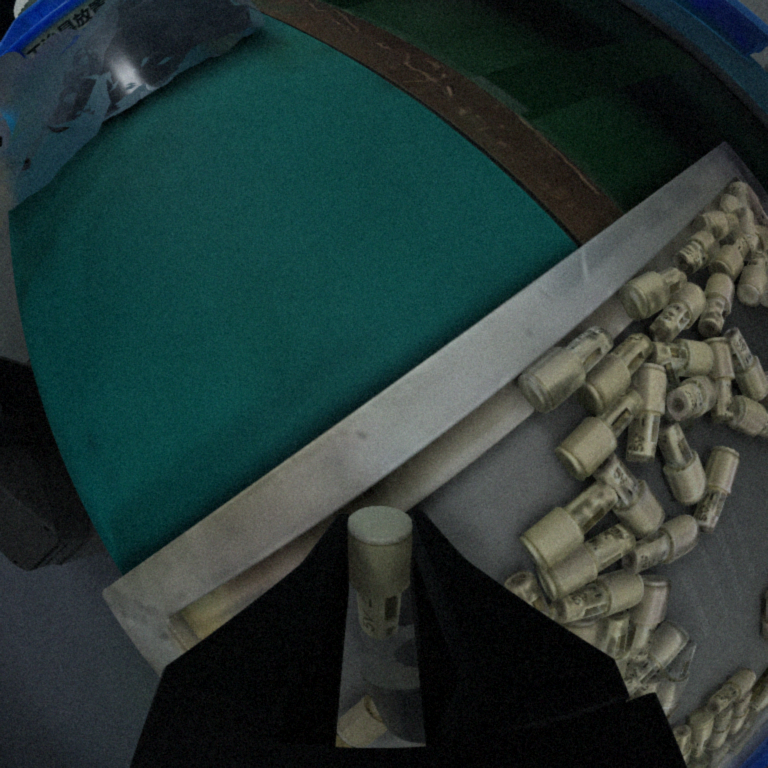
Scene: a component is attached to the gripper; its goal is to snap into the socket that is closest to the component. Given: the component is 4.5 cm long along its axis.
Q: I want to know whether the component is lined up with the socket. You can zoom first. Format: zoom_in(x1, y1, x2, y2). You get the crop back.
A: zoom_in(280, 480, 530, 730)
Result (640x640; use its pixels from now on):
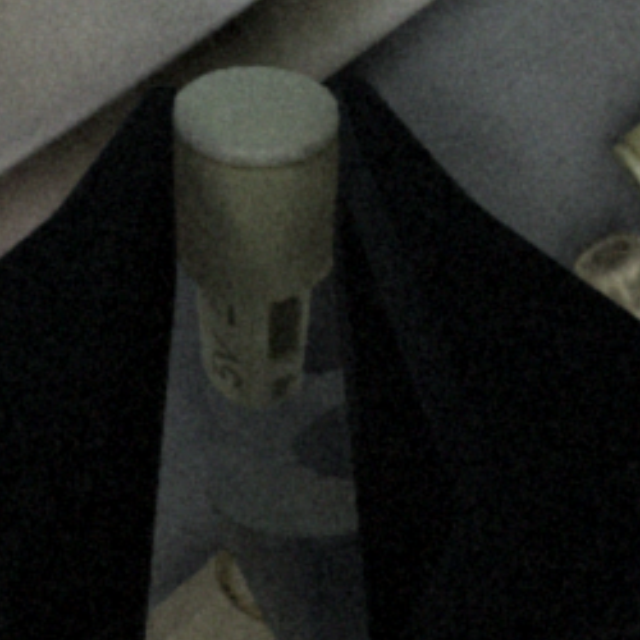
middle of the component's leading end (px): (251, 372)
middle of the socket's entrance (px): (368, 432)
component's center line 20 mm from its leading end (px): (253, 267)
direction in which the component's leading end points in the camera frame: [-0.02, 0.98, 0.19]
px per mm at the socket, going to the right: 7.4
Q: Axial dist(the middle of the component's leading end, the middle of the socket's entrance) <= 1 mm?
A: no
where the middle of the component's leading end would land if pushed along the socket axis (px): (283, 452)
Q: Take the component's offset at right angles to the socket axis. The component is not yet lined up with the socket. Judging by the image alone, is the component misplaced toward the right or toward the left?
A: Toward the left
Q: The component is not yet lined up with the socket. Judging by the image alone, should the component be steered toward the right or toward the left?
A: Toward the right
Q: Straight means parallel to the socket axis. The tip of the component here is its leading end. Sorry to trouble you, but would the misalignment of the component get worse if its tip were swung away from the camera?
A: Yes
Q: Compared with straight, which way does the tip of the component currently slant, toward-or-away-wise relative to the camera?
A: Away from the camera
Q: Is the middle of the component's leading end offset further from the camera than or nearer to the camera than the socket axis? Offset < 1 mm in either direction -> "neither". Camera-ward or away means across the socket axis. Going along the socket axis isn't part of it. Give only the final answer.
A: further
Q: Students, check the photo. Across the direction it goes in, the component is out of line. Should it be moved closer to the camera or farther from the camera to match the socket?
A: Closer
